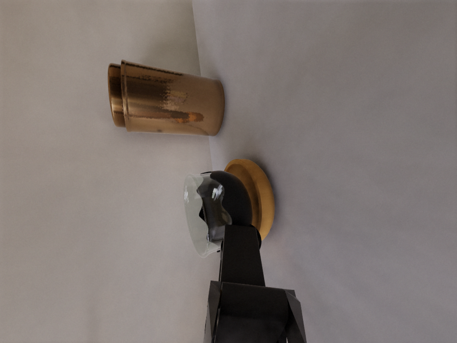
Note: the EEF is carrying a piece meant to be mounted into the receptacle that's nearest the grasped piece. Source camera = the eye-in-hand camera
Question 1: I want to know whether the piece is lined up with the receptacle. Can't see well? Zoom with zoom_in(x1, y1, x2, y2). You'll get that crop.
zoom_in(180, 140, 320, 280)
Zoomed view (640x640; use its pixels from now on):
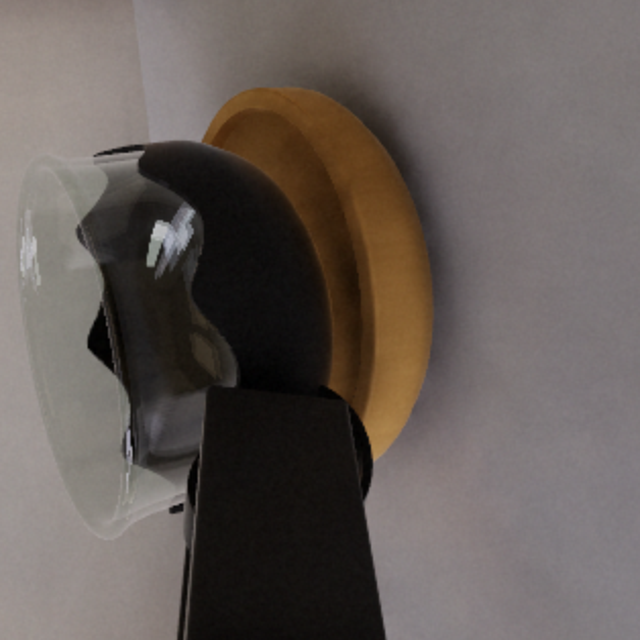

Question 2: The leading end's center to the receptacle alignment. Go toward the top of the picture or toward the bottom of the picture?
Up

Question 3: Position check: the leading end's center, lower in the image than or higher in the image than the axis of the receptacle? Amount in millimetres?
3.3 mm lower

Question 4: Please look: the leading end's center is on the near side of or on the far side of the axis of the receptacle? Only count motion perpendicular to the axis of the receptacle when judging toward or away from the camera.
Near side

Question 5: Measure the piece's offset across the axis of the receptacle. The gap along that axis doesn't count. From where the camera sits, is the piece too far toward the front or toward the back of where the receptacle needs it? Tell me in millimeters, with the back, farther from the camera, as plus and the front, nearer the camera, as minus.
-9.3 mm

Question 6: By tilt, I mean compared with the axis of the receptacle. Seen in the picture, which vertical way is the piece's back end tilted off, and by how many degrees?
Down, 4°

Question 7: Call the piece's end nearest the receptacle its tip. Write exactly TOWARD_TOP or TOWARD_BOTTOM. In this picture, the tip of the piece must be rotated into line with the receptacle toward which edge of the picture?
TOWARD_BOTTOM
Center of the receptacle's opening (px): (259, 280)
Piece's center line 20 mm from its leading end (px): (187, 312)
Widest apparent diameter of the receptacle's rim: 357 px
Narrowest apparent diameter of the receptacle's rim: 161 px
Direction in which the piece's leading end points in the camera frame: [0.89, -0.12, 0.44]
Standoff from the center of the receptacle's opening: 3.3 mm
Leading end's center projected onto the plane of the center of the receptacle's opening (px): (279, 291)
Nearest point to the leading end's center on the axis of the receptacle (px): (247, 282)
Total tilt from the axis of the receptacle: 4 deg
